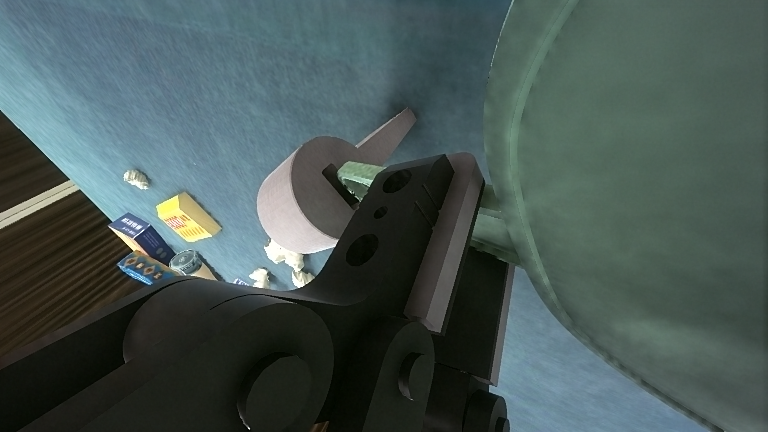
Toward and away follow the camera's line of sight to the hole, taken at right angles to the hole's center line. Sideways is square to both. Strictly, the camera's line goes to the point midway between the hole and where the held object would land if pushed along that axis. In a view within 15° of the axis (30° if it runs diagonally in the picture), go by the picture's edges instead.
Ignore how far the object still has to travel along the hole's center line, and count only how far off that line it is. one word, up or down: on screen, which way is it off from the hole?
up
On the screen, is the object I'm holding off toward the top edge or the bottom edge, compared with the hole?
top
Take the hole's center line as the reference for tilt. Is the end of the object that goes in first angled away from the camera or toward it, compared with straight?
away
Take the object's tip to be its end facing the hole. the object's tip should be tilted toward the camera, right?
yes
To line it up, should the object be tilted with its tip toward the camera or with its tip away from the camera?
Tilt it 19° with its tip toward the camera.
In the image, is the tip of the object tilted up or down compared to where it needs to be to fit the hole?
up
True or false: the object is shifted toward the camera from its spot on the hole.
False
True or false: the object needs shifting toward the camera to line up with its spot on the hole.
True
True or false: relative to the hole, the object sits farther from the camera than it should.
True
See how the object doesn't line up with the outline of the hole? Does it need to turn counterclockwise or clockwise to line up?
clockwise
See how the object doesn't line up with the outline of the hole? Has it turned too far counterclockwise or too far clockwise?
counterclockwise
